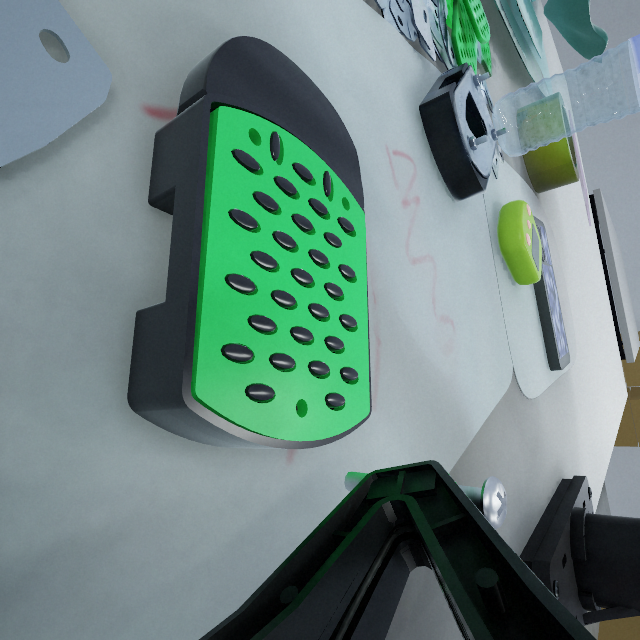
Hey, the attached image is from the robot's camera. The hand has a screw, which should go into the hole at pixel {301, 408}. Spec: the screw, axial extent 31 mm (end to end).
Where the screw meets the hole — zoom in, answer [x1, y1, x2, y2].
[130, 300, 430, 600]
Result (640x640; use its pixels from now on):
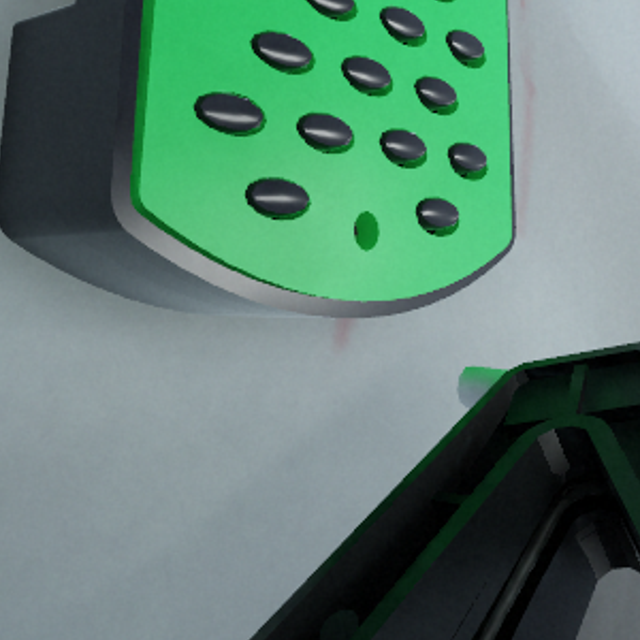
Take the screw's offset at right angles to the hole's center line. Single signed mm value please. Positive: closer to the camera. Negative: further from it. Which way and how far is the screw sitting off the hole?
1.2
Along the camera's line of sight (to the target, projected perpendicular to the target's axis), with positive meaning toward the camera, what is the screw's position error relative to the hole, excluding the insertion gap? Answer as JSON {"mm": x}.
{"mm": 1.2}
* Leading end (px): [470, 386]
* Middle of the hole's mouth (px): [366, 230]
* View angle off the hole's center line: 50 deg
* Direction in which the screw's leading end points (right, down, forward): [-0.73, 0.13, 0.67]
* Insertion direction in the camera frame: [-0.79, 0.16, 0.59]
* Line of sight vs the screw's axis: 51 deg
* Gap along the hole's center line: 14.3 mm
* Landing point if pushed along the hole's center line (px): [356, 378]
